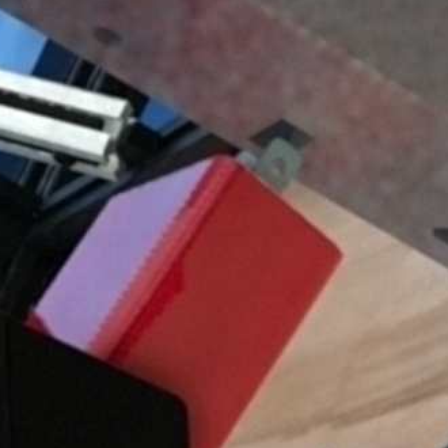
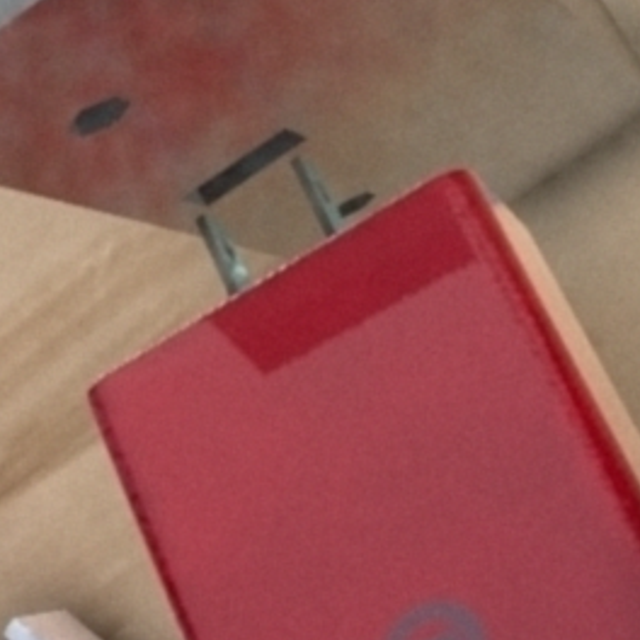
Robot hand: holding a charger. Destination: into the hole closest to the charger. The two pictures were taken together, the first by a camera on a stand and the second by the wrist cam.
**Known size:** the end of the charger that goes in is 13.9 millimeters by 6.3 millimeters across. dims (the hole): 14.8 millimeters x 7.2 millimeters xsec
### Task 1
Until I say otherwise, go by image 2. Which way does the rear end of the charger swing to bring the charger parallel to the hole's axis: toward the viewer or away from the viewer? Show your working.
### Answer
If it were straight, the charger would be seen about 72° from end-on
It's seen about 63° from end-on
Its rear end leans 72 - 63 = 9° toward the viewer, so its leading end points away from the viewer
=> away

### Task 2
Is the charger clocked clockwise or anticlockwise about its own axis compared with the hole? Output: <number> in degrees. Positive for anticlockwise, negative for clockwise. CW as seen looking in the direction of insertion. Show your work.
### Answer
Across its leading end, its midline runs from (204, 222) to (306, 160)
Matched to the hole, that would run from (206, 224) to (304, 158)
So it's rolled about 4° clockwise
=> -4

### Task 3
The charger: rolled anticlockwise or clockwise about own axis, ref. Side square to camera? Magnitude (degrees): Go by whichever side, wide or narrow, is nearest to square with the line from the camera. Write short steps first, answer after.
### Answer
Across its leading end, its midline runs from (204, 222) to (306, 160)
Square to the camera, that would run from (199, 217) to (310, 165)
So it's rolled about 14° anticlockwise
=> anticlockwise, 14°

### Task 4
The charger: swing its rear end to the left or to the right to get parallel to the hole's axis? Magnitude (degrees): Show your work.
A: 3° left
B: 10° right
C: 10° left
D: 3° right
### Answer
Leading end at (255, 191)
50 mm back along its center line: (442, 588)
If it were straight, that would be at (470, 587)
The difference has a component of 24.5 px to the left
At about 9.67 px/mm, that's 24.5 / 9.67 = 2.5 mm
Its rear end leans asin(2.5 / 50) = 3° that way, so its leading end points to the right
=> D

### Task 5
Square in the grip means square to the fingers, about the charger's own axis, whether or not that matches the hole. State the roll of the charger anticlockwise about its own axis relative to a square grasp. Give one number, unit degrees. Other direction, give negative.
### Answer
-2
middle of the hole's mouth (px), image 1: (281, 139)
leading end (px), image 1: (272, 153)
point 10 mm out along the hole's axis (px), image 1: (259, 189)
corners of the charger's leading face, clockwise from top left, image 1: (240, 149), (277, 134), (305, 158), (266, 172)
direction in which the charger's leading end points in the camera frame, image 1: [0.53, -0.78, 0.34]
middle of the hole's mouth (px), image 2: (245, 168)
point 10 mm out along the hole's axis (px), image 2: (285, 242)
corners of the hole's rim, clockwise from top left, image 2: (180, 199), (285, 127), (309, 138), (206, 207)
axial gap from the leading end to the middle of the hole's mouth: 3.2 mm
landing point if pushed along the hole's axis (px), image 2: (242, 168)
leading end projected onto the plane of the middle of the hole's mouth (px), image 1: (279, 137)

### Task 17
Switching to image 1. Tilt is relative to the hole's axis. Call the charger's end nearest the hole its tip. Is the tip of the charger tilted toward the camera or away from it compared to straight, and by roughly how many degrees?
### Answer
Away from the camera, 2°
